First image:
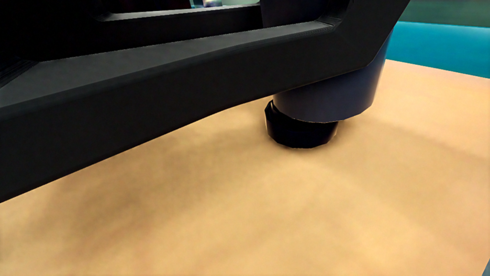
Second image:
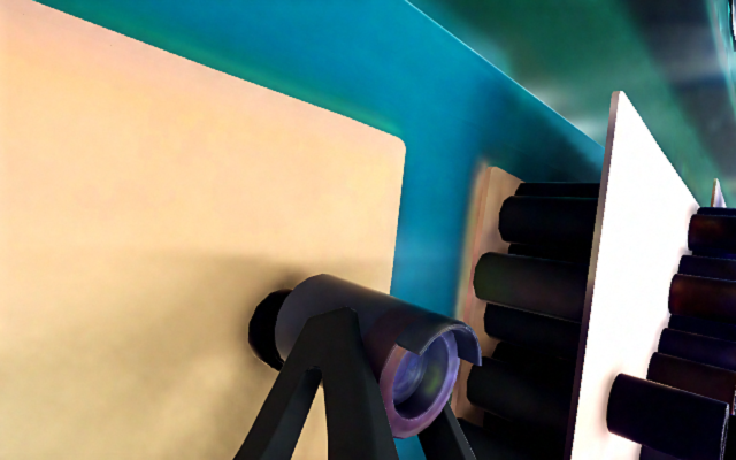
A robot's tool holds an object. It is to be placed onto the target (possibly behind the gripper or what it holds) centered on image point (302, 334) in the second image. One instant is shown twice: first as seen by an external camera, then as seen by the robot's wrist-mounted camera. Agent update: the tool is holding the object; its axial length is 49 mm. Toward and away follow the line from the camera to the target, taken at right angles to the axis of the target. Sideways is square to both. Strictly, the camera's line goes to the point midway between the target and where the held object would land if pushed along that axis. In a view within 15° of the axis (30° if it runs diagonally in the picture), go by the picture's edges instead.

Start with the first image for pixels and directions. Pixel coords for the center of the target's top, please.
[301, 100]
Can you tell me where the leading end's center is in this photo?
[320, 94]
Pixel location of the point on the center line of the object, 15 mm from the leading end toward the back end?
[322, 46]
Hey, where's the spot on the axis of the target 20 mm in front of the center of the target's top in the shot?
[304, 34]
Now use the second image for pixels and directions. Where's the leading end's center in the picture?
[316, 321]
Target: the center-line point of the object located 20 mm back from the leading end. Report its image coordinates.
[359, 343]
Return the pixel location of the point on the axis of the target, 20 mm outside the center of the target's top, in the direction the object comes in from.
[345, 353]
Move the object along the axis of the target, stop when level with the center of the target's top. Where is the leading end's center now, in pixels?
[313, 319]
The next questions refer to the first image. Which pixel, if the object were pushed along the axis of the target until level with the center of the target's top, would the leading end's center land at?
[319, 98]
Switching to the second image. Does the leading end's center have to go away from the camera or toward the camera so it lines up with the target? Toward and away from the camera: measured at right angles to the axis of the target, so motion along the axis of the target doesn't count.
Toward
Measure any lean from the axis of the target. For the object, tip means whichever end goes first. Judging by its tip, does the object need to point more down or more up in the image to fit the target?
down
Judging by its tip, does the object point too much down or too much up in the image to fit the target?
up
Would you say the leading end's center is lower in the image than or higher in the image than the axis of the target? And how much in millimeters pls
5.5 mm higher
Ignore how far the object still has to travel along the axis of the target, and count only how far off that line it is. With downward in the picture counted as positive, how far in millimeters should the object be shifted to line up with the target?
+5.5 mm
